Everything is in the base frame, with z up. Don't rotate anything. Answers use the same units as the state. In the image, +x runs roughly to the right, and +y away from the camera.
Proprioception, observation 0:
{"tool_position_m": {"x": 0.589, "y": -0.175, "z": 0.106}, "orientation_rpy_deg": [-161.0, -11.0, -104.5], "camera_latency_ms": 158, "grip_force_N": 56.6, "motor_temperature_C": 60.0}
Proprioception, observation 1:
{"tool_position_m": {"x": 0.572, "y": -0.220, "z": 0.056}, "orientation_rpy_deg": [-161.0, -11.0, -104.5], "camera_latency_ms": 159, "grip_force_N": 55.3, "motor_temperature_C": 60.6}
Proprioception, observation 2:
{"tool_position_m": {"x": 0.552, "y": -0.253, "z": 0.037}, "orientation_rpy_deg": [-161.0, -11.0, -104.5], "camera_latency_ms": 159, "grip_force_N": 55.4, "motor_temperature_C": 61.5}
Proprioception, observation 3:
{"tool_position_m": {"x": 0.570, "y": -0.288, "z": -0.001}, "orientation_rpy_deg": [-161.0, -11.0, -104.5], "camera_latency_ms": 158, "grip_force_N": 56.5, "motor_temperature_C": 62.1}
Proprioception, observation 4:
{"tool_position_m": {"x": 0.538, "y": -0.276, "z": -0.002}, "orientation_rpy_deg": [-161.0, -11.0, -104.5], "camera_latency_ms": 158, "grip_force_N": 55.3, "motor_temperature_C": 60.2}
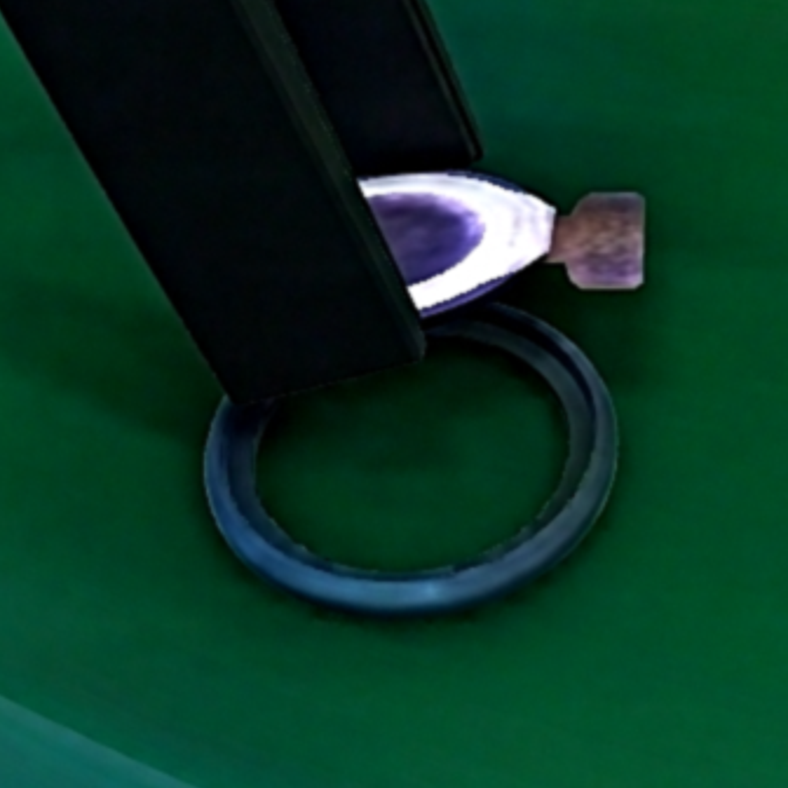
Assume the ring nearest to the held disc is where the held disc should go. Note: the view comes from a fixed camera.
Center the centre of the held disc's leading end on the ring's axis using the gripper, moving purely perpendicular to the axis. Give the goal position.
{"x": 0.532, "y": -0.298, "z": -0.002}
